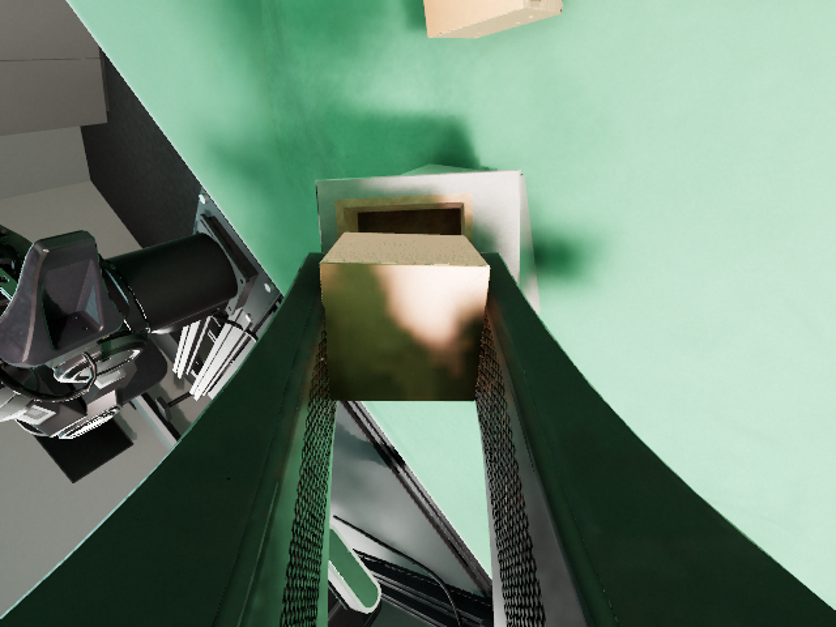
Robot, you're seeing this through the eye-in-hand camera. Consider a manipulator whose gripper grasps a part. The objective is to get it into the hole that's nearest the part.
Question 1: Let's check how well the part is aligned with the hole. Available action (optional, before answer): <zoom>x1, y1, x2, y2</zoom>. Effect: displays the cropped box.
<zoom>270, 120, 520, 370</zoom>
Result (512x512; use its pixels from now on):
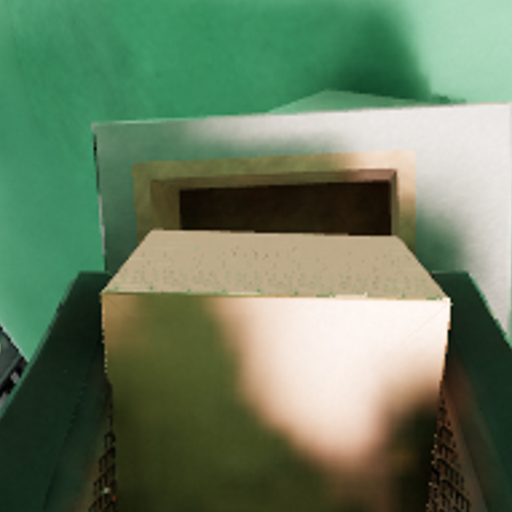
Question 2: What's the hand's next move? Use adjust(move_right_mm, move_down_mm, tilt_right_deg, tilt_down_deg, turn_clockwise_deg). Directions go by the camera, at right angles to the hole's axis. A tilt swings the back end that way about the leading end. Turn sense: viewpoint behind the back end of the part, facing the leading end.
adjust(-0.1, -6.3, -5, -12, -4)
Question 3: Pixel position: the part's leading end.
(273, 346)
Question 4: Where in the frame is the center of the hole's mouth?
(277, 294)
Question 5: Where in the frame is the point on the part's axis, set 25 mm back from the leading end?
(274, 428)
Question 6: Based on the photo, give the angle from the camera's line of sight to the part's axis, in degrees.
19 degrees
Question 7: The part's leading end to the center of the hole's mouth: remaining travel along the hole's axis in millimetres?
Can't tell exactly from nearly end-on: probably 4 to 16 mm. A side view would settle it.
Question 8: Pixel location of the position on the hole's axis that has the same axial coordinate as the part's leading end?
(272, 298)
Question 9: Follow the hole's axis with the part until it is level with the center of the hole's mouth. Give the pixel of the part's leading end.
(278, 340)
